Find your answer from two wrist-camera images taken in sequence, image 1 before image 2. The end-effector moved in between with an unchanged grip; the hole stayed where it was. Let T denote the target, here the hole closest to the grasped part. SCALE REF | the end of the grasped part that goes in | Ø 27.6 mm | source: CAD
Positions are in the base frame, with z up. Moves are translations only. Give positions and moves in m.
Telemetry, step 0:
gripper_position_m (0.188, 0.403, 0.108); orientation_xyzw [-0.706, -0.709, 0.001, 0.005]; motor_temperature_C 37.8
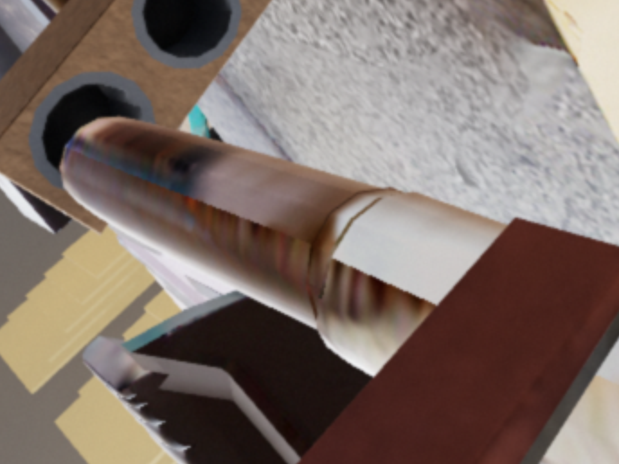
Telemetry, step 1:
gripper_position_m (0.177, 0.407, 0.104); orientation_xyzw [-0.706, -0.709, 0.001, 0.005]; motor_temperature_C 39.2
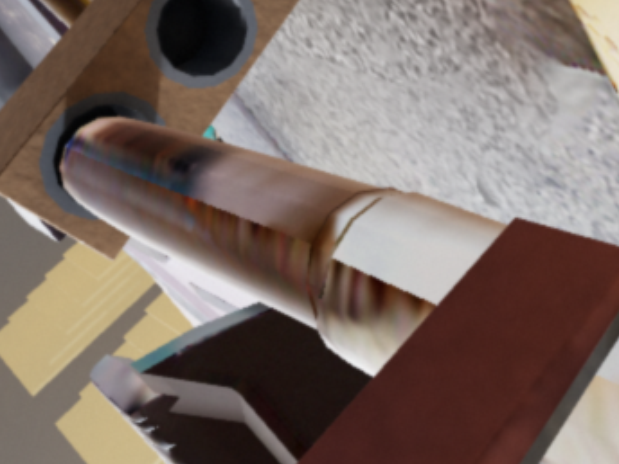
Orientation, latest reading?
[-0.706, -0.709, 0.001, 0.005]
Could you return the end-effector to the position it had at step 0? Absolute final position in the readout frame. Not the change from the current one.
(0.188, 0.403, 0.108)
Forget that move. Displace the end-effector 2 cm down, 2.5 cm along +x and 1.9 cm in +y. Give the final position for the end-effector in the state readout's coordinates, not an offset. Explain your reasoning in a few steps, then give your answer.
Now at (0.177, 0.407, 0.104)
Move by (0.025, 0.019, -0.020)
x: 0.177 + 0.025 = 0.202
y: 0.407 + 0.019 = 0.426
z: 0.104 - 0.020 = 0.084
Final answer: (0.202, 0.426, 0.084)
